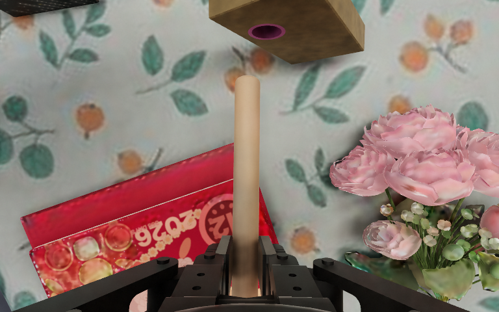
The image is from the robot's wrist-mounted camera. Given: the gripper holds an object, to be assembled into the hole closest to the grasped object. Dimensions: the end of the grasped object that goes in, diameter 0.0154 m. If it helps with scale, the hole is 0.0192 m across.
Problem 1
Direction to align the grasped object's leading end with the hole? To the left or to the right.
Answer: Right
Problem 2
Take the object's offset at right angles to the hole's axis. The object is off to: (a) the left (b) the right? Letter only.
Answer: a
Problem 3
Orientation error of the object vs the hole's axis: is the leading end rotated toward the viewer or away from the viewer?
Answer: Away
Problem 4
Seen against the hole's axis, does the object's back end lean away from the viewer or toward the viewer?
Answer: Toward
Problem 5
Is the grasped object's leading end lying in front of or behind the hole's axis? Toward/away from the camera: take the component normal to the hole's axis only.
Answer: In front
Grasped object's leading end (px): (247, 76)
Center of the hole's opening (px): (266, 32)
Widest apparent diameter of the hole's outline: 30 px
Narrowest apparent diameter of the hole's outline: 13 px
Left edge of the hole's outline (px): (251, 32)
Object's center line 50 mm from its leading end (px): (246, 158)
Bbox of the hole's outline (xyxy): [251, 25, 281, 38]
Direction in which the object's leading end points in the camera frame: [0.01, -1.00, 0.06]
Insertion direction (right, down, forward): [0.01, -1.00, -0.06]
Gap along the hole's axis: 30.7 mm
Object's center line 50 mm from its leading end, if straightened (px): (247, 158)
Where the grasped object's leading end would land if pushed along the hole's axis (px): (247, 24)
